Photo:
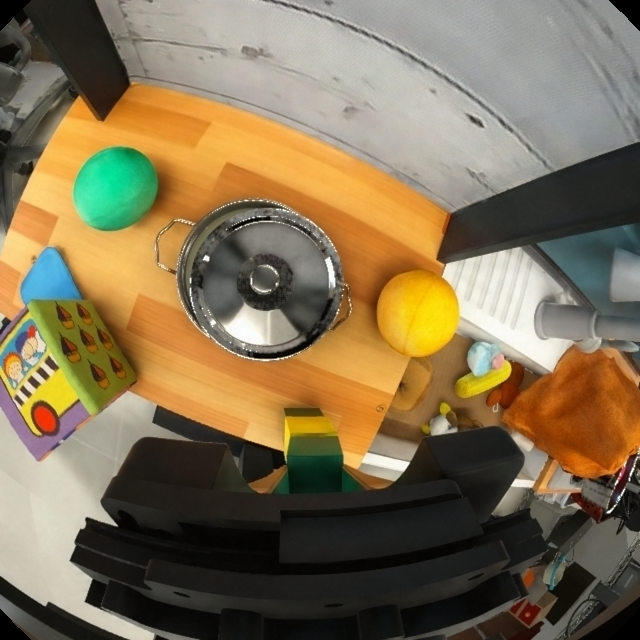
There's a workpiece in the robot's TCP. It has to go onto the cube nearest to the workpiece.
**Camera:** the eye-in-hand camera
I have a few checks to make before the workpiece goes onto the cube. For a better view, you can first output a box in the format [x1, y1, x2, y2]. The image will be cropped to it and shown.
[250, 400, 350, 500]
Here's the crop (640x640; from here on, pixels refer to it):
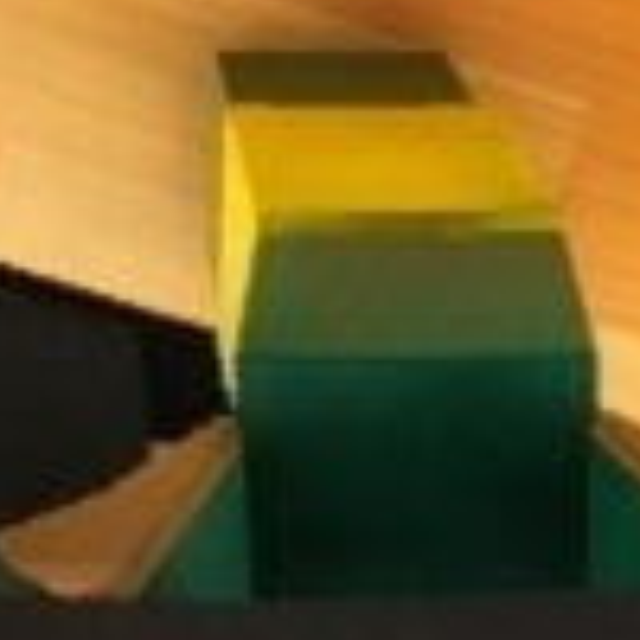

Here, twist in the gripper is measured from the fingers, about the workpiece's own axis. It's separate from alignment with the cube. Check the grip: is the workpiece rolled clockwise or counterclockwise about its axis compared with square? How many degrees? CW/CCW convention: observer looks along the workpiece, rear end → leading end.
Clockwise, 1.0°

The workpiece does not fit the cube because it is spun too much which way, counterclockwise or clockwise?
counterclockwise

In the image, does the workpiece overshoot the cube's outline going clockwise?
No.

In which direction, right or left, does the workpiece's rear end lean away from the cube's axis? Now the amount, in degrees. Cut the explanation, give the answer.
Left, 7.5°

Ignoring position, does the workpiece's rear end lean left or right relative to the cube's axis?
Left

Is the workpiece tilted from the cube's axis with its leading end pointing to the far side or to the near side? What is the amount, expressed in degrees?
Far side, 7.5°

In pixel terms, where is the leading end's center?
[410, 367]

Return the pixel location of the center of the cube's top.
[402, 347]

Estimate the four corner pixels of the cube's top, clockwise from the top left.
[254, 213], [565, 208], [538, 466], [244, 477]

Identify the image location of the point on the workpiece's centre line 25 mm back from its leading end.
[416, 491]

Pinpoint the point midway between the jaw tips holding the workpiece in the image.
[400, 452]

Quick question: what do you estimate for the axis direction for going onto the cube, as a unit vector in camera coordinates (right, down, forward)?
[-0.20, -0.06, 0.98]

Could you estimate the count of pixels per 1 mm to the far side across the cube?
8.7

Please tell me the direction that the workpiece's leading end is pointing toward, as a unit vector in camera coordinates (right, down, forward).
[-0.04, 0.02, 1.00]

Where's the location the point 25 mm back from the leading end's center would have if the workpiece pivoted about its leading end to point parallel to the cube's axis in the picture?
[465, 509]

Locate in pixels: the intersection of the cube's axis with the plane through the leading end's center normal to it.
[410, 368]

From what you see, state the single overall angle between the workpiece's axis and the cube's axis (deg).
10.5°
